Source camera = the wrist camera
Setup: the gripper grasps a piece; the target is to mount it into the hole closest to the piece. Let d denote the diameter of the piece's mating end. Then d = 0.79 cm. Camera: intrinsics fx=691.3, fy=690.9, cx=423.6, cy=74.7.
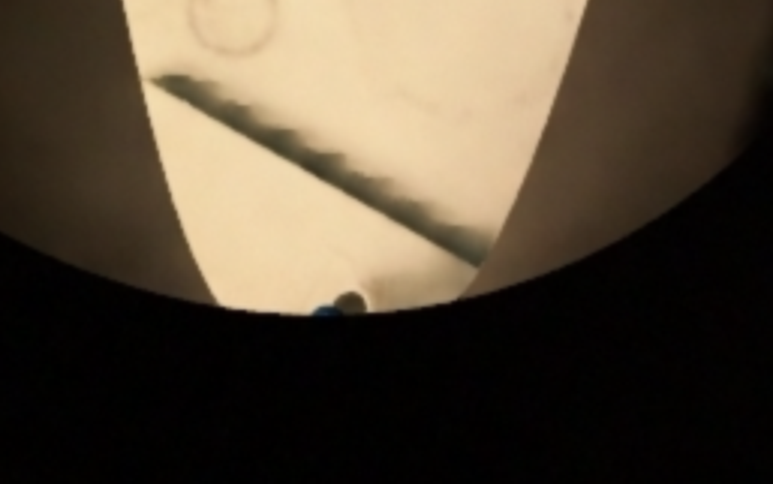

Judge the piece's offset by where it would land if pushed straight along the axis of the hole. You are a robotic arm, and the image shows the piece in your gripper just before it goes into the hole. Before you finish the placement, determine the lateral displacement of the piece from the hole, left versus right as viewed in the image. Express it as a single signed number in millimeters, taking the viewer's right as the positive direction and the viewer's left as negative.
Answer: -5.5 mm
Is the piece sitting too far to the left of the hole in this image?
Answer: Yes
